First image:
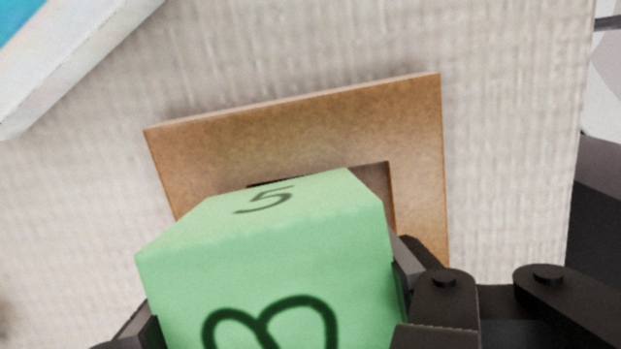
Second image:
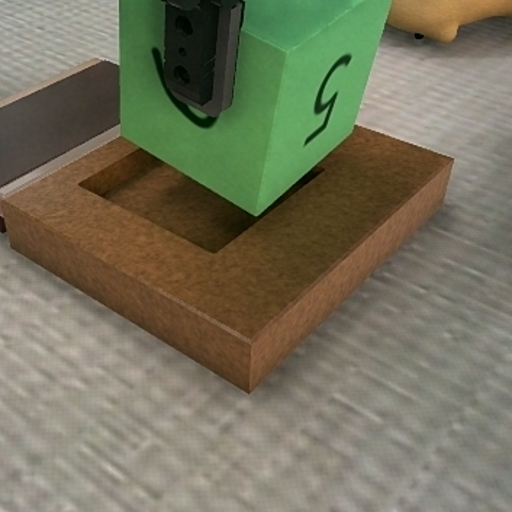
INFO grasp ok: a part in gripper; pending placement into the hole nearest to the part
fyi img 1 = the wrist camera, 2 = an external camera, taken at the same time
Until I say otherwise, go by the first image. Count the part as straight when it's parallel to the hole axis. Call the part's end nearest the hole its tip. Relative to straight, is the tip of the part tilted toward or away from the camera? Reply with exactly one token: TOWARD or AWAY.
AWAY
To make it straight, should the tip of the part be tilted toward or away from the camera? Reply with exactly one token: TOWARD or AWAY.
TOWARD
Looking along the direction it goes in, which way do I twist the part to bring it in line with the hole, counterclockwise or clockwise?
Twist it 1.6° clockwise.
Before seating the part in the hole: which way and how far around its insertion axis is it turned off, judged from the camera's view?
counterclockwise 1.6°
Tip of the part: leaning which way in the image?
Left
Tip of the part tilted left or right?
Left
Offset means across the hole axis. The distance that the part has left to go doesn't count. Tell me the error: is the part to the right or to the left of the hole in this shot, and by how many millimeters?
To the left, 18 millimeters
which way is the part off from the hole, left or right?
left
